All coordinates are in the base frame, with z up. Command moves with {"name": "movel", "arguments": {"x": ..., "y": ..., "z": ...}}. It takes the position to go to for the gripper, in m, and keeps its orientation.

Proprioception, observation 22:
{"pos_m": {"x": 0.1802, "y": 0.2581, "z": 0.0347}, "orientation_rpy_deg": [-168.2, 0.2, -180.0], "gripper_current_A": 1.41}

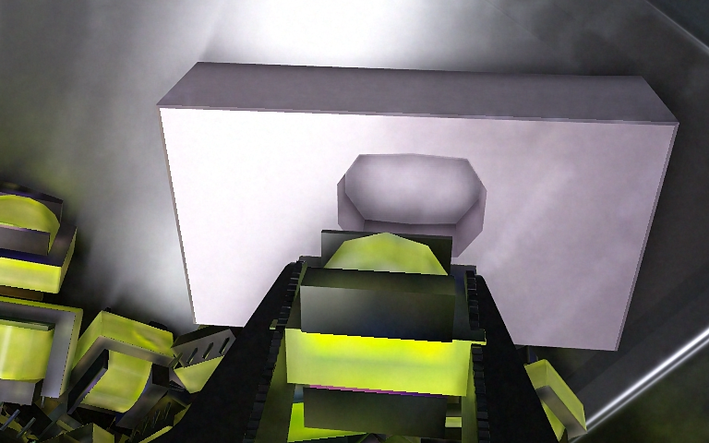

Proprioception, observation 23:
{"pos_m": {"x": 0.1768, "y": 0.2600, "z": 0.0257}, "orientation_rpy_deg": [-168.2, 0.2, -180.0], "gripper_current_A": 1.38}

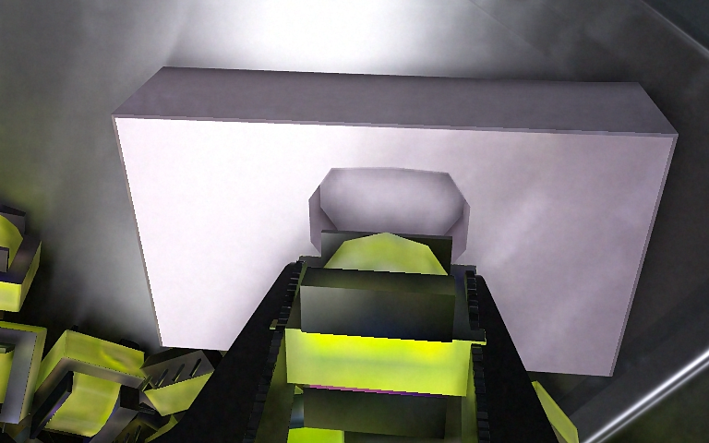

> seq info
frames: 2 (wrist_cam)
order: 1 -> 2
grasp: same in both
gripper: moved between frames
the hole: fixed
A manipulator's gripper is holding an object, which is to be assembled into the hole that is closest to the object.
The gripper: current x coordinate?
0.1768 m
